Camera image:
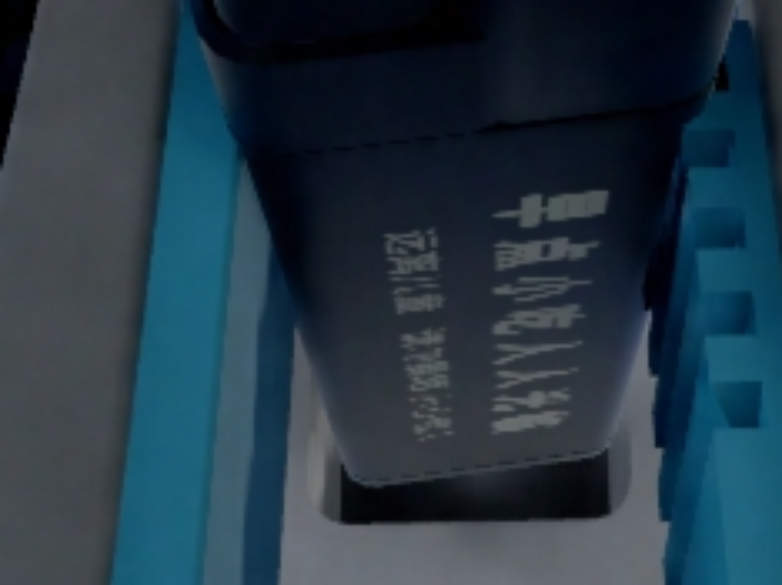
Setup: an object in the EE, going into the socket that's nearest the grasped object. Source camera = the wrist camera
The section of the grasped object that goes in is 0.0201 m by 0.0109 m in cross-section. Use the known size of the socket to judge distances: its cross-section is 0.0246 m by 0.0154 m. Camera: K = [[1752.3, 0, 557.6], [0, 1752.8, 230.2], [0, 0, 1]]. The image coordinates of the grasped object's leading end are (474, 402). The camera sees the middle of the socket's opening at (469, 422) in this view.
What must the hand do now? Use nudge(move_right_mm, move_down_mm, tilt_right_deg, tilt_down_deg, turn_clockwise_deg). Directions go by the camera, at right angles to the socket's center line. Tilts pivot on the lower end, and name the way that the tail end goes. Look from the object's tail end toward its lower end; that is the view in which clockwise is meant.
nudge(-0.4, 0.1, -1, 1, 7)
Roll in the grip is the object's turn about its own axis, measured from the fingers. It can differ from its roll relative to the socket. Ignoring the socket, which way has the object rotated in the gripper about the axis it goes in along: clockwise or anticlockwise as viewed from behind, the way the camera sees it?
anticlockwise
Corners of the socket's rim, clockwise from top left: (311, 329), (625, 324), (633, 518), (307, 525)
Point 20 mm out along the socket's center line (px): (464, 351)
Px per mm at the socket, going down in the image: 12.7
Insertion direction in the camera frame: [-0.03, 0.34, 0.94]
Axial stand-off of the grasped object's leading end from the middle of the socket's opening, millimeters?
Hard to tell when looking along the axis: about 0 to 14 mm. A side view would help.
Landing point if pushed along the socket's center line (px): (475, 421)
